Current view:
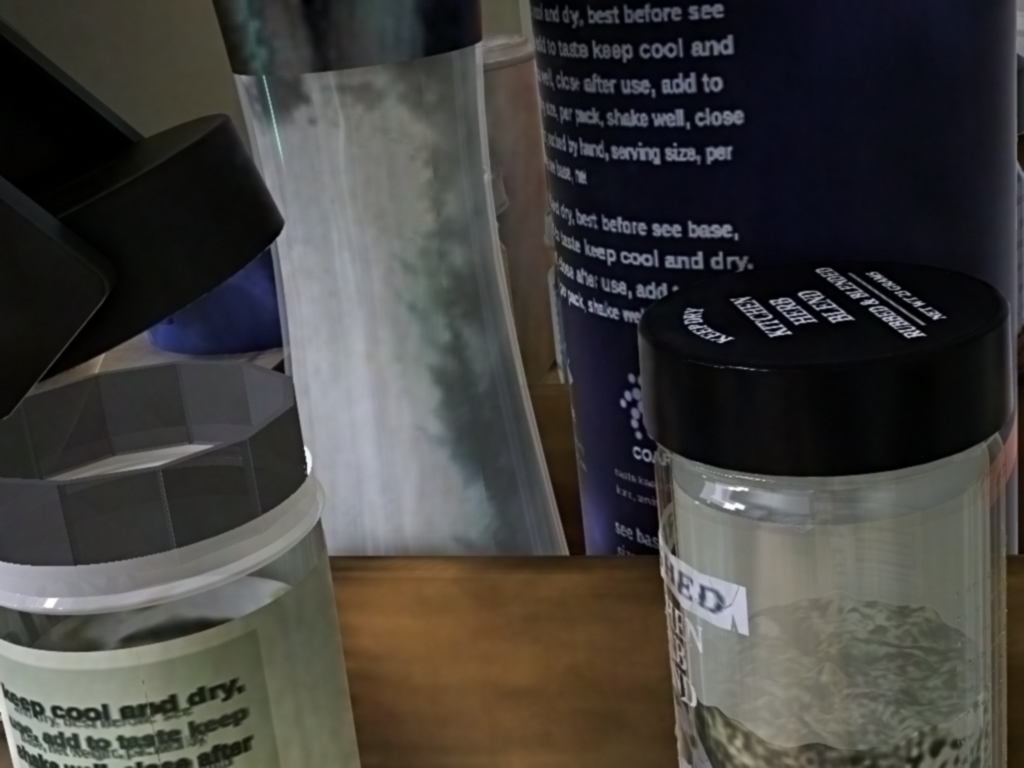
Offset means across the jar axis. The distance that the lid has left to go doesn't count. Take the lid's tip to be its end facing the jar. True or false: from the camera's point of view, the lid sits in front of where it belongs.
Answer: False
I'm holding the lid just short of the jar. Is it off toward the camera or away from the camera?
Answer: It's off away from the camera.
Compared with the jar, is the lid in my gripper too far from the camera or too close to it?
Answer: It's too far from the camera.
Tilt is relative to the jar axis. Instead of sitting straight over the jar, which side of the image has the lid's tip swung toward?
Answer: Right
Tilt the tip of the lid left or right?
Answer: Left
